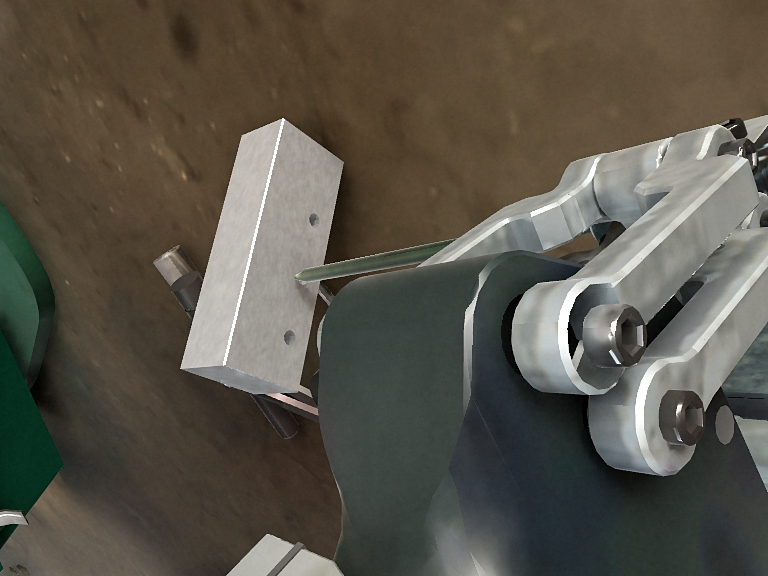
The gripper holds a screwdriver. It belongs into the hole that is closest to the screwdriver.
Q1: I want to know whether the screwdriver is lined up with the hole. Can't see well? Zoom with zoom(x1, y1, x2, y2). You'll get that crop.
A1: zoom(250, 240, 350, 340)
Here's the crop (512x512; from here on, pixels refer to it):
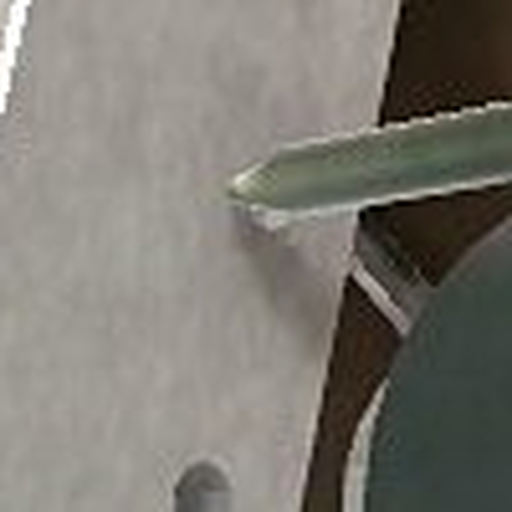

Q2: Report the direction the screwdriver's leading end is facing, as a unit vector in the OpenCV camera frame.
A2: [-0.65, 0.09, 0.76]

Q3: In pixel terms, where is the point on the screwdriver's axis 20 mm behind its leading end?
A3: [374, 166]

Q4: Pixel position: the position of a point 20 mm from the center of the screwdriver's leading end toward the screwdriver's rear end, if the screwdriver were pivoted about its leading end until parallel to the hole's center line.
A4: [405, 159]

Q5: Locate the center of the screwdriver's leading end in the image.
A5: [236, 192]

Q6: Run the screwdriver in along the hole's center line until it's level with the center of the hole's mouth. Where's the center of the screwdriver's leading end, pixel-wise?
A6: [214, 196]

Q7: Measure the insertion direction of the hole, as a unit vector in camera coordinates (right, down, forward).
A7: [-0.76, 0.12, 0.64]

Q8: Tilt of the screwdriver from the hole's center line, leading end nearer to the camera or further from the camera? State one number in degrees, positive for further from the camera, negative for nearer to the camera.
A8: 10

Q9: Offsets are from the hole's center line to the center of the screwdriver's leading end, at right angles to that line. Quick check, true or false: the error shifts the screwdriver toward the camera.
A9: True

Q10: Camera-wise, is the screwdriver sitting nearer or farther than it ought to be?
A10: nearer

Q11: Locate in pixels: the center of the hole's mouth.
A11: [269, 190]

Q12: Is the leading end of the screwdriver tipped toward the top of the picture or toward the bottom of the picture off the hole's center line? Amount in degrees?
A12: 0°
